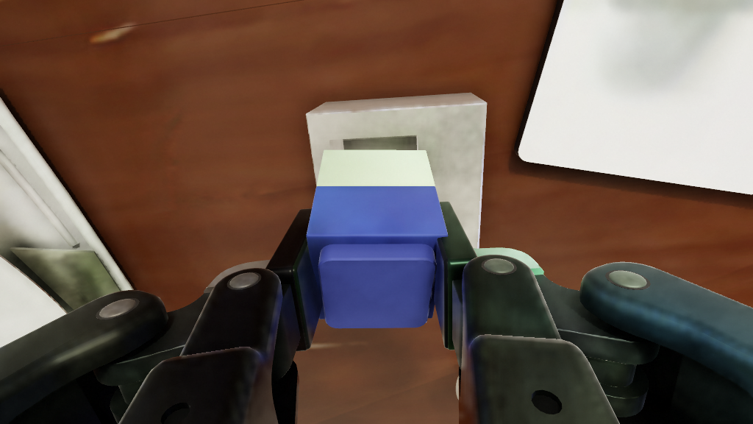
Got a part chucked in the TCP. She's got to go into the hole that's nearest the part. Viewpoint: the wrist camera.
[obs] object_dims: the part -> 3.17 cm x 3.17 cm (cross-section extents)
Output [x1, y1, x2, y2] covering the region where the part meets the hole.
[270, 80, 520, 330]
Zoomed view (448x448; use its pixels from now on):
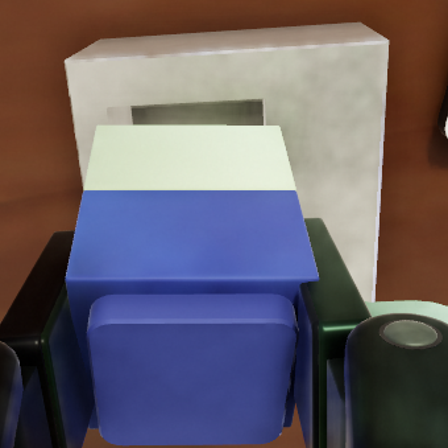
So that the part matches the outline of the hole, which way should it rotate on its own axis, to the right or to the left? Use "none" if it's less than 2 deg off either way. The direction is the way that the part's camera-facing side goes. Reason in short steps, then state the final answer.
Across its leading end, its midline runs from (103, 199) to (271, 199)
Matched to the hole, that would run from (104, 205) to (272, 193)
So it's rolled about 5° to the right
So: left
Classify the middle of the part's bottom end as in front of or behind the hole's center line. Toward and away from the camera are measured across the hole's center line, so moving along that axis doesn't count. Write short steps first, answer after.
Leading end at (187, 199), hole at (190, 179)
Gap along the axis ≈ 16.9 mm
Pushed straight in, it lands at (194, 170)
Its miss has a component of 8.8 px toward the viewer
Scale that way ≈ 4.45 px/mm
Offset = 8.8 / 4.45 = 2.0 mm
So: in front
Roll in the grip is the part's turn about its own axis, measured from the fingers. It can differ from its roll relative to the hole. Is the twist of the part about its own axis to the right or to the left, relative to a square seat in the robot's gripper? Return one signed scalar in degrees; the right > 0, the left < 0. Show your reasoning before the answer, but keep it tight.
Across its leading end, its midline runs from (103, 199) to (271, 199)
Square in the fingers, that would run from (103, 204) to (271, 194)
So it's rolled about 4° to the right
So: +4
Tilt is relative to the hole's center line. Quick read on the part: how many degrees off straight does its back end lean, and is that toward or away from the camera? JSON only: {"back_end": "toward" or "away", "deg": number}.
{"back_end": "away", "deg": 13}
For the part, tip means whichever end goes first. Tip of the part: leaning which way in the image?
Left
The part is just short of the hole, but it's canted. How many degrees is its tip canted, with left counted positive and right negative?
+9°
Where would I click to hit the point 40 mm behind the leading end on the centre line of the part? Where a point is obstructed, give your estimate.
(191, 367)
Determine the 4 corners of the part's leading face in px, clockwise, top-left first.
(96, 124), (280, 124), (264, 262), (109, 263)
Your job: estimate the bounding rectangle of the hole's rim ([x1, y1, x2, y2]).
[106, 98, 268, 250]
